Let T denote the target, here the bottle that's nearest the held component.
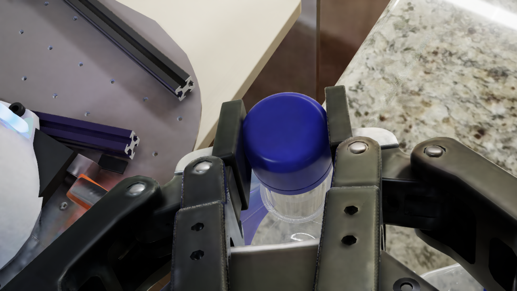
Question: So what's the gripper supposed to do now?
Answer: Tilt the held component's top 4° right and 6° to the near side, pivoting on its bottom. Then guide it straight on.
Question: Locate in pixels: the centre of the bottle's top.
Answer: [294, 171]
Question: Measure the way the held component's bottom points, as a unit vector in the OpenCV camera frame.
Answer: [0.18, 0.47, 0.86]
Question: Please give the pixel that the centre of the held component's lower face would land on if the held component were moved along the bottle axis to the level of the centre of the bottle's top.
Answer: [293, 170]
